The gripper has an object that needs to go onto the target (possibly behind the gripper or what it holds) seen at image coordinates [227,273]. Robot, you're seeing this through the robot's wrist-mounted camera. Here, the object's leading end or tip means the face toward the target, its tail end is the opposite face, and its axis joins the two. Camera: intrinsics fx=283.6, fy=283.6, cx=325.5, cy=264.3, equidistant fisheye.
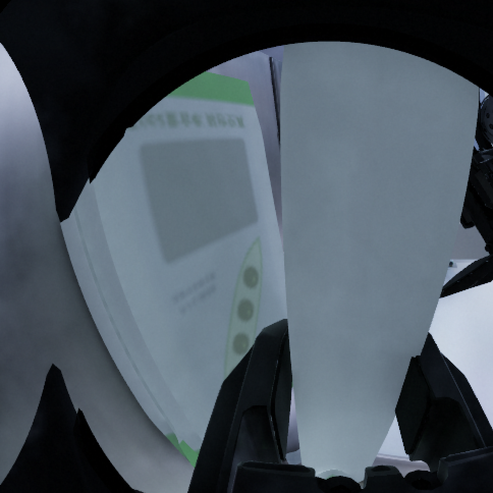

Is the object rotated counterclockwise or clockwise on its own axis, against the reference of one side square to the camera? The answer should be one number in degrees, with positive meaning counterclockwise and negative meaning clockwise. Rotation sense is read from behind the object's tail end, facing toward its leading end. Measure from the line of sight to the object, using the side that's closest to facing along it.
33

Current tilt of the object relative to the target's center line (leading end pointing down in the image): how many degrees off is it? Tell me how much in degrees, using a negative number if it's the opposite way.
-1

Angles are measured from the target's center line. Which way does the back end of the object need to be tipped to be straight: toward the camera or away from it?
The back end needs to be tipped toward the camera.

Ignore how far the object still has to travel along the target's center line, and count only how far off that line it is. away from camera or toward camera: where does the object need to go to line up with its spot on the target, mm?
away from camera, 7 mm

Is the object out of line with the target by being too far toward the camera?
Yes

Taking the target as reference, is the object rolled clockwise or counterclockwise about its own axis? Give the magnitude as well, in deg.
9° counterclockwise

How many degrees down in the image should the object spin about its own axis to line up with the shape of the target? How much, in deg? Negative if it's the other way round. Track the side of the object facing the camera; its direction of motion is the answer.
-9

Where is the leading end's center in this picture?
(305,274)

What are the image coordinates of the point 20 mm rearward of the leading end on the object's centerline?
(347,275)

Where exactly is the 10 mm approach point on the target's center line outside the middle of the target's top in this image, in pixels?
(240,273)

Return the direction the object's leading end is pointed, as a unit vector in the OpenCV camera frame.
[-1.00, -0.03, -0.01]

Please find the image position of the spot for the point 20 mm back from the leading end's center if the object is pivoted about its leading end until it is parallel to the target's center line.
(345,275)

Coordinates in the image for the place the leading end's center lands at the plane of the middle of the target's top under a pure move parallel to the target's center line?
(219,273)
